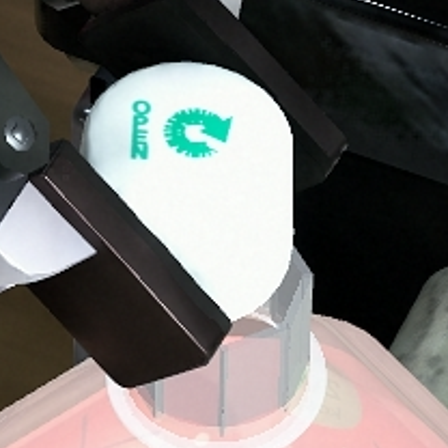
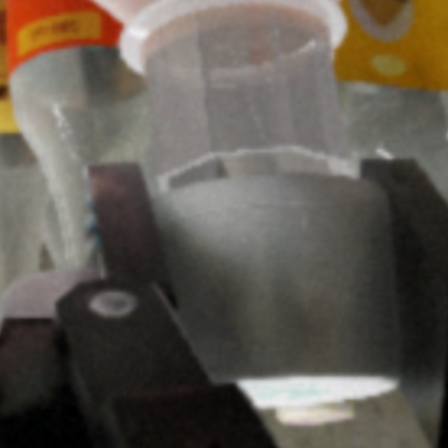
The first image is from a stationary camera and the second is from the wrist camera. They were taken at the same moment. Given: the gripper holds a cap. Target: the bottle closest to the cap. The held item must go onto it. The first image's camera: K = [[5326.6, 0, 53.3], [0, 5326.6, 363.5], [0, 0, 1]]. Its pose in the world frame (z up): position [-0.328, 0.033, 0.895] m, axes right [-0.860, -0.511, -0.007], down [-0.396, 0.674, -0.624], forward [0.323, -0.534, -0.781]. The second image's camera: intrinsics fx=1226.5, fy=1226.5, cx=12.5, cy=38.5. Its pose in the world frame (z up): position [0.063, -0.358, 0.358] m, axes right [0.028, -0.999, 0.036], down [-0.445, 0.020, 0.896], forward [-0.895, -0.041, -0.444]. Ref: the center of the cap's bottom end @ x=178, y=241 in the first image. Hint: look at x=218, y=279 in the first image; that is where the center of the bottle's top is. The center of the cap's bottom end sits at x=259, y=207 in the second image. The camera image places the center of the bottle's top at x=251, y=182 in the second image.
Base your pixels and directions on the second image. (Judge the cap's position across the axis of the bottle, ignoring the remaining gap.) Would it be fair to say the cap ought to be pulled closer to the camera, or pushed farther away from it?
pushed

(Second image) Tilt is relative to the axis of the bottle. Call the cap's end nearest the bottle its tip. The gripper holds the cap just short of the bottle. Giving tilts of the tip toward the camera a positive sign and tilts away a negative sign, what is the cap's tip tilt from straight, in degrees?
+3°

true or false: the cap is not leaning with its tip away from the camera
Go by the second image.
true
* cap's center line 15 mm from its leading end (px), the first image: x=184, y=176
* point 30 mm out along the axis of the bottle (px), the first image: x=222, y=142
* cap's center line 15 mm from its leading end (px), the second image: x=272, y=324
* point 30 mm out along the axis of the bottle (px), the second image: x=280, y=408
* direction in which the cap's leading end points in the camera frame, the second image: [-0.03, -0.92, 0.39]
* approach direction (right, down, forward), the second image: [-0.04, -0.90, 0.44]
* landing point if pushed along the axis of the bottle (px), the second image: x=253, y=166
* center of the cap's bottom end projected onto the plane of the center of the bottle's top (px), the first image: x=178, y=266

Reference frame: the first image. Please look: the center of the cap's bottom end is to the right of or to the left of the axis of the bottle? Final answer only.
left

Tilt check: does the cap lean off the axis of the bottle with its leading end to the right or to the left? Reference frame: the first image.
left

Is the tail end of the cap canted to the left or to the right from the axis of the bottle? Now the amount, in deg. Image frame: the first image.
3° right
